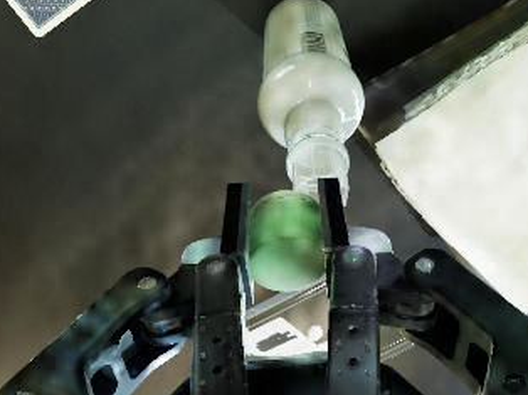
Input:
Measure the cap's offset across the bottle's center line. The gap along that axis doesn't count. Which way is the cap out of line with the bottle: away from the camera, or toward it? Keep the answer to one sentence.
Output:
It is out of line toward the camera.
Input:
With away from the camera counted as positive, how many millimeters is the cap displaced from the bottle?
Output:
-4 mm
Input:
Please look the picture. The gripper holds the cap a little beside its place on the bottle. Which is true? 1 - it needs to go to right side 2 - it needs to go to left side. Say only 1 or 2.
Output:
1
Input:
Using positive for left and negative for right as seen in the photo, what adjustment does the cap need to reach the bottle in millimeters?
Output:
-12 mm
